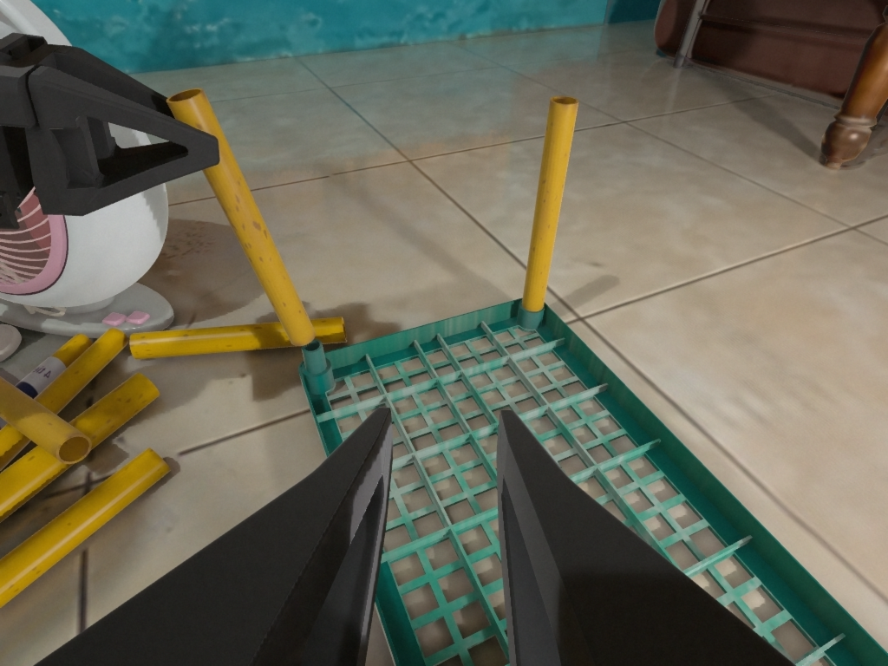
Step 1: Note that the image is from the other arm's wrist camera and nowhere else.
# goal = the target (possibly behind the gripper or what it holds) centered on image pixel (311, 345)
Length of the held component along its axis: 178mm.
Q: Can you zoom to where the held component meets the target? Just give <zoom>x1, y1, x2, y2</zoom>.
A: <zoom>230, 270, 330, 370</zoom>
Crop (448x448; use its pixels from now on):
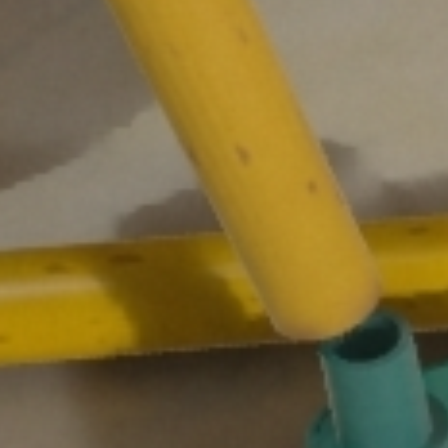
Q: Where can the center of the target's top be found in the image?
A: [365, 338]
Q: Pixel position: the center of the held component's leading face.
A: [326, 300]
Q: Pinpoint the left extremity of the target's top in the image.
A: [318, 348]
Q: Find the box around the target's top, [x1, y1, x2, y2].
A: [318, 308, 411, 369]
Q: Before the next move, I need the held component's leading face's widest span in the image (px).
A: 118 px
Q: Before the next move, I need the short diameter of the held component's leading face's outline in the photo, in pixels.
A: 71 px
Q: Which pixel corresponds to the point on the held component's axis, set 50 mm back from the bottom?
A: [215, 71]
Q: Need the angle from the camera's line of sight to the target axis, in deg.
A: 49°
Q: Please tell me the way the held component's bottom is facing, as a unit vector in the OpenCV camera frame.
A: [0.16, 0.72, 0.68]
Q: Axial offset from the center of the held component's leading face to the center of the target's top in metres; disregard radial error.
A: 0.0048 m
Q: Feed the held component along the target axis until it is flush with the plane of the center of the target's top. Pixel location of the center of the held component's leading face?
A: [331, 321]
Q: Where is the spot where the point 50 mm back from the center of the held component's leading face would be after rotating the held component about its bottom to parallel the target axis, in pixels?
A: [273, 59]
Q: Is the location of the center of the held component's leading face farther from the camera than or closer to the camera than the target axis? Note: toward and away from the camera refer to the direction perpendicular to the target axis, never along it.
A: farther
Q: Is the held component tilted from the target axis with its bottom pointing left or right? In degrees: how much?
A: right, 10°
